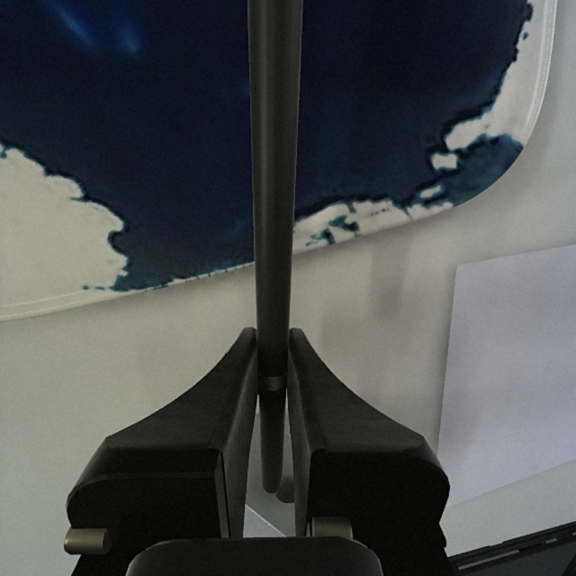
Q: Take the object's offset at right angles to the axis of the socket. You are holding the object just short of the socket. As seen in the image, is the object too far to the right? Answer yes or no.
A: No

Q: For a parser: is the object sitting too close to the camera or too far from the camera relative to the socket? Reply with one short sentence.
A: It is too close to the camera.
